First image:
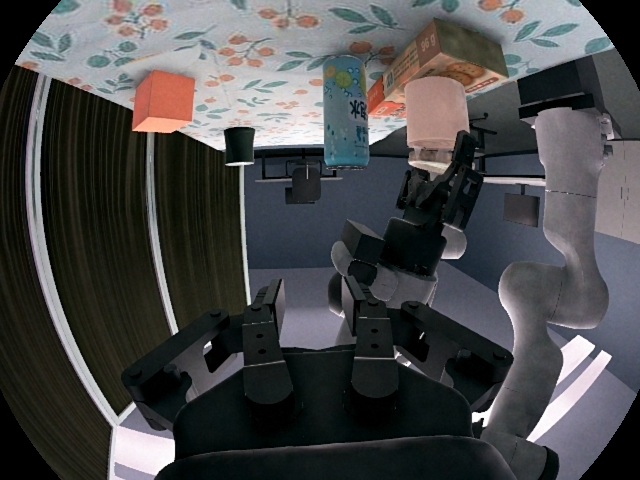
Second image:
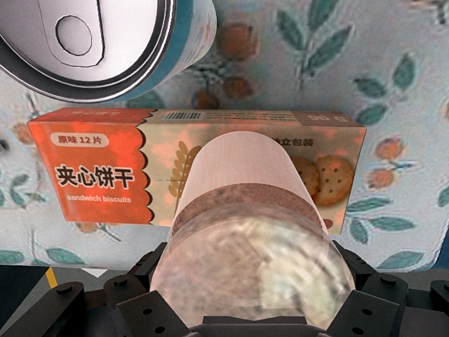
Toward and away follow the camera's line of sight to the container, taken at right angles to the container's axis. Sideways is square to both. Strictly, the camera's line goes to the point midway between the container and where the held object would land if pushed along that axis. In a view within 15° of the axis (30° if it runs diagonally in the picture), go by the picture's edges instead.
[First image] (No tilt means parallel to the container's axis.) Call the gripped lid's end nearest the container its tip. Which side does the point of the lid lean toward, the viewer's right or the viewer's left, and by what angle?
The viewer's right, 8°
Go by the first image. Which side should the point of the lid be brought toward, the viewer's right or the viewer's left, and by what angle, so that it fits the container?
The viewer's left, 8°
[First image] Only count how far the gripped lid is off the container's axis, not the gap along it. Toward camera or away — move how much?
2.2 mm toward the camera.
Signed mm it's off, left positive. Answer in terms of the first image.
-3.5 mm
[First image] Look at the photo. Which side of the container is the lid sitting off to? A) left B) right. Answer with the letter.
B
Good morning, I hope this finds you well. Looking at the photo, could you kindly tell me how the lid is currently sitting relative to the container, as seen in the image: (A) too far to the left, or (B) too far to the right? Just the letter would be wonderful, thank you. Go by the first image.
B
